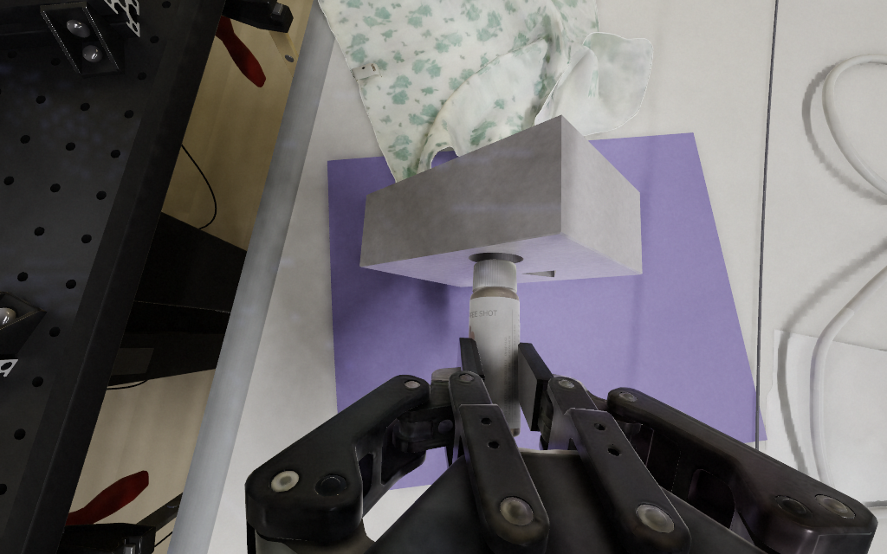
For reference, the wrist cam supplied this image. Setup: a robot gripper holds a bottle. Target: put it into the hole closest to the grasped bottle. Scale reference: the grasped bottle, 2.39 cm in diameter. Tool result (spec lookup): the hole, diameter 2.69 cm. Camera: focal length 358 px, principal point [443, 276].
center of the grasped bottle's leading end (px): [494, 265]
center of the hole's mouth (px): [495, 258]
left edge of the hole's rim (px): [468, 258]
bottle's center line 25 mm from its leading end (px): [494, 315]
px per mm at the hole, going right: 2.1
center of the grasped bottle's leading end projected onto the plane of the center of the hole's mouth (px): [494, 260]
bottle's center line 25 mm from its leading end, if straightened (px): [492, 315]
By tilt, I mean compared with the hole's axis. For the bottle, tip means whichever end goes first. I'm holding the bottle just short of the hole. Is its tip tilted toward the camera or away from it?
Away from the camera.
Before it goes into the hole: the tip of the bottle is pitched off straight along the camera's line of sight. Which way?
Away from the lens
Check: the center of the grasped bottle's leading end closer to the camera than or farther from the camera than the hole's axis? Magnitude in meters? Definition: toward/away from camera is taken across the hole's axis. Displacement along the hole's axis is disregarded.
Unclear from this view: probably between 0.0000 m and 0.0100 m farther. A closer look or another angle would help.
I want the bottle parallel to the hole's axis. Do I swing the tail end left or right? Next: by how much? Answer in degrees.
1° left
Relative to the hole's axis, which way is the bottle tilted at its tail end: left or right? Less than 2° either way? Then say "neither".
neither
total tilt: 7°
